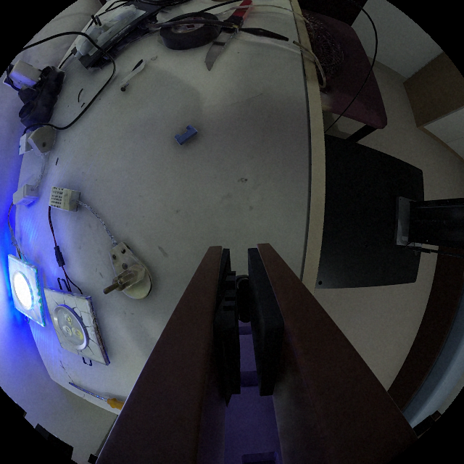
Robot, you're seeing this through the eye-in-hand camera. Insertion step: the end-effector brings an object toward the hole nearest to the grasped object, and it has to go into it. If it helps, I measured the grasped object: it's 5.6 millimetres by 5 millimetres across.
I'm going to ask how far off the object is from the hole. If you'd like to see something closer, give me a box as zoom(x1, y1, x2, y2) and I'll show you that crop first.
zoom(180, 250, 350, 420)
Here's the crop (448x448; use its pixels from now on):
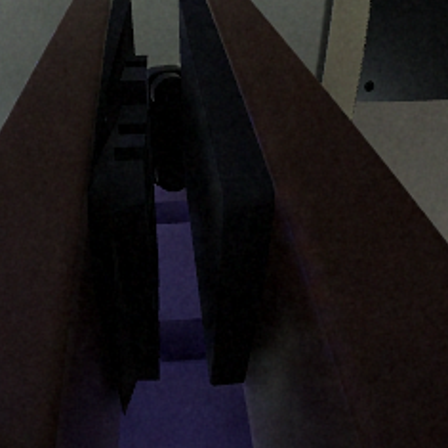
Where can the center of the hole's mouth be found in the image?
(188, 338)
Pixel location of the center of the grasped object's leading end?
(171, 184)
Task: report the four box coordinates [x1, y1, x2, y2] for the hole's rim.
[155, 317, 220, 361]
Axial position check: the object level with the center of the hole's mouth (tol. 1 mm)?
No
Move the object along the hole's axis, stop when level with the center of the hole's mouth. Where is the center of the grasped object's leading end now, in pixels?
(175, 346)
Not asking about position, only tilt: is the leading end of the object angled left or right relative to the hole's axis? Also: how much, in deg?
Right, 0.2°
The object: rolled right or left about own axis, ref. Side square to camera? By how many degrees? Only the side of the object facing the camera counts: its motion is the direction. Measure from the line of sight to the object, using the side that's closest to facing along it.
Right, 12.7°
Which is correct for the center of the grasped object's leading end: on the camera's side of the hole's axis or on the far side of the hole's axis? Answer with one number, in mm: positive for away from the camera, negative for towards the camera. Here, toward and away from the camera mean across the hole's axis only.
-1.9
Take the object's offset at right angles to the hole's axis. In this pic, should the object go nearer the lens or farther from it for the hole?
Farther
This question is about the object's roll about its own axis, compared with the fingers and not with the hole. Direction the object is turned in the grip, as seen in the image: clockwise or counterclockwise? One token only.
counterclockwise
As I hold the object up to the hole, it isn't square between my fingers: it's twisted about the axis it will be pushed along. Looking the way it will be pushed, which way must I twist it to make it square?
Clockwise
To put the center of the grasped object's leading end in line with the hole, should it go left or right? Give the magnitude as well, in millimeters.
Right, 2.2 mm
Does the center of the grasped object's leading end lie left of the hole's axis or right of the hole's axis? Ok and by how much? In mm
Left, 2.2 mm
